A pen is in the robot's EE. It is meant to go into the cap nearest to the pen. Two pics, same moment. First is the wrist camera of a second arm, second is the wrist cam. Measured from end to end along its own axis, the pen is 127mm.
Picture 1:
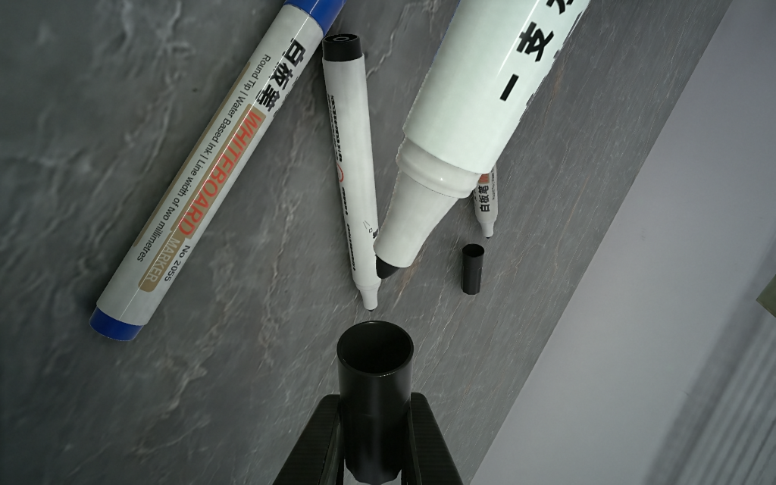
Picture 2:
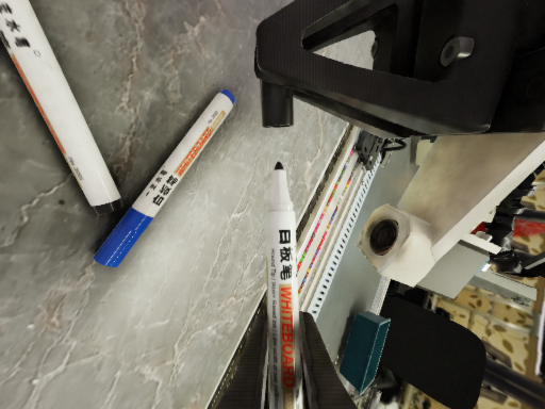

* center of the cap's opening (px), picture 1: (375, 345)
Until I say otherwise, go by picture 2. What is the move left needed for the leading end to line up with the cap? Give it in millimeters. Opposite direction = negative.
-0.1
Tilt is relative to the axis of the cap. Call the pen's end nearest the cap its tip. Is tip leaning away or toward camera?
away
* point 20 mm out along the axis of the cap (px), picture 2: (279, 171)
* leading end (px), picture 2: (278, 161)
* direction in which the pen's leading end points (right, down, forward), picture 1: [-0.40, 0.79, 0.46]
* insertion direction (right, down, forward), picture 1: [-0.01, 0.85, 0.52]
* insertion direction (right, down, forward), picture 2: [-0.04, -0.95, -0.31]
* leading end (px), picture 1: (380, 277)
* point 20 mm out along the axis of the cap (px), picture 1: (375, 253)
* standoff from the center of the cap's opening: 15.3 mm
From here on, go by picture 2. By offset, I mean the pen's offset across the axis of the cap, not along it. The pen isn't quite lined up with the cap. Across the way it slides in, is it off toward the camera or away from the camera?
toward
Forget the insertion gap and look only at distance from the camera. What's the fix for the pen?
Move it away from the camera.
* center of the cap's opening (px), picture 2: (277, 126)
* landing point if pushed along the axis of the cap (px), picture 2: (277, 126)
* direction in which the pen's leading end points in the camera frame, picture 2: [-0.02, -1.00, 0.08]
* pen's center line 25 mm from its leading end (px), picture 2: (280, 214)
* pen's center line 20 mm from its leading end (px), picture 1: (434, 172)
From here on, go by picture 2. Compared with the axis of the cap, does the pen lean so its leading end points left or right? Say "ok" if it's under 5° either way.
ok
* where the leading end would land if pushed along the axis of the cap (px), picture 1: (379, 345)
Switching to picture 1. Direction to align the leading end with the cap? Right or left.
left
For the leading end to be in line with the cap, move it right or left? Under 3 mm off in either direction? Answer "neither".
neither
